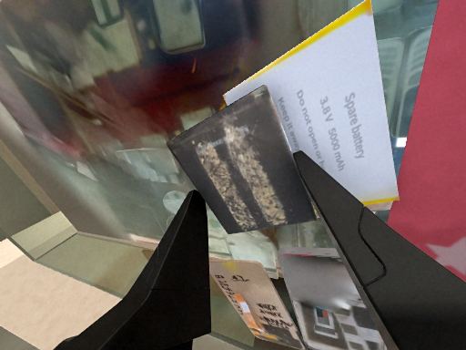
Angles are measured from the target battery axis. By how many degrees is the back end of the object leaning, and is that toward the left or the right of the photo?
4.5°, toward the right.

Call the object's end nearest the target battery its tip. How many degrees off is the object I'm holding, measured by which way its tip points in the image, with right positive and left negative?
-4.5°

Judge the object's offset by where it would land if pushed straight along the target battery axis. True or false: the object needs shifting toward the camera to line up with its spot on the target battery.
True

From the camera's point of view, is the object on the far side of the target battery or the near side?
The far side

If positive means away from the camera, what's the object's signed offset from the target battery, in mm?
+24.3 mm

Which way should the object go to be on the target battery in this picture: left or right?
right
